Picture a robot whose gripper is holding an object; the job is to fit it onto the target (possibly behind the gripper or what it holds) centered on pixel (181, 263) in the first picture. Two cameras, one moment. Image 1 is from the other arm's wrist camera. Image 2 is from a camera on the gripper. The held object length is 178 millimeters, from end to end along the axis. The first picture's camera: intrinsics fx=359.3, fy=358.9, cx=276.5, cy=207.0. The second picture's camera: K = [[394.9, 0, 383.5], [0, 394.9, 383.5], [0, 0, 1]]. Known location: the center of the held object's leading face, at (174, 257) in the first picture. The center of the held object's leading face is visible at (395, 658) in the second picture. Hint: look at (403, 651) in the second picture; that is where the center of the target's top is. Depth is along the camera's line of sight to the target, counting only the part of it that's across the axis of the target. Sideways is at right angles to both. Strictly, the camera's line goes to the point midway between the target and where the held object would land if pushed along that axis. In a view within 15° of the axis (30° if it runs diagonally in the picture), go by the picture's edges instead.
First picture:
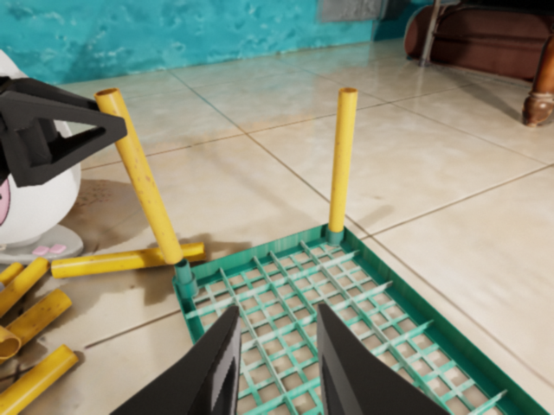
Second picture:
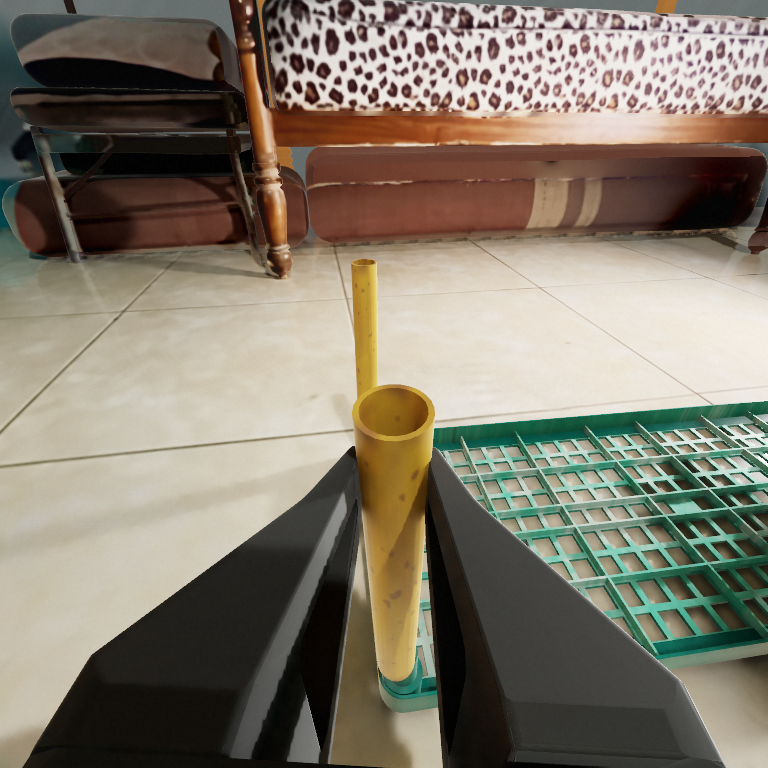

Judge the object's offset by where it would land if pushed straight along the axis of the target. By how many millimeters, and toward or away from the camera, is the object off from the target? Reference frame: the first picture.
4.6 mm away from the camera.
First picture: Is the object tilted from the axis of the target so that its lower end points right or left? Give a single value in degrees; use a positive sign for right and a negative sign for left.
7
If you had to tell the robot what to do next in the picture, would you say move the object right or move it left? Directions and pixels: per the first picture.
I'd say move it right.
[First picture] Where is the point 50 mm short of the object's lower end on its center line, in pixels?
(159, 220)
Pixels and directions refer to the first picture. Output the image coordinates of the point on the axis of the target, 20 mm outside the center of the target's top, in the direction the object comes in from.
(178, 249)
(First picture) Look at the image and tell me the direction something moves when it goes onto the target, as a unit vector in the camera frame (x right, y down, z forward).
[0.02, 0.83, 0.56]
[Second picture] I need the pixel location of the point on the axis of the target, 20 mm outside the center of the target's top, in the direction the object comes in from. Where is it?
(404, 633)
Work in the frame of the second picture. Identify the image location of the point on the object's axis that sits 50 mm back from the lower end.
(395, 621)
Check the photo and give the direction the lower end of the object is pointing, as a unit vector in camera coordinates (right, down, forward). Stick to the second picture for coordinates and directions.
[0.02, 0.77, 0.64]
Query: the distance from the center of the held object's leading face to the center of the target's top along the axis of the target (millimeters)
5.9 mm
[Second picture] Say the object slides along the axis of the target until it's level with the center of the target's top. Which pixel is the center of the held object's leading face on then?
(395, 663)
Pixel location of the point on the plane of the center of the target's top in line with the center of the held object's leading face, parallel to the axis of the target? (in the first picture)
(175, 261)
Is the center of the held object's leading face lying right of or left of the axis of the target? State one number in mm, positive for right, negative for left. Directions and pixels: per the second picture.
-3.8
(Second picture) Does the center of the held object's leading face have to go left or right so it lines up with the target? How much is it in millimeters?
right, 3.8 mm
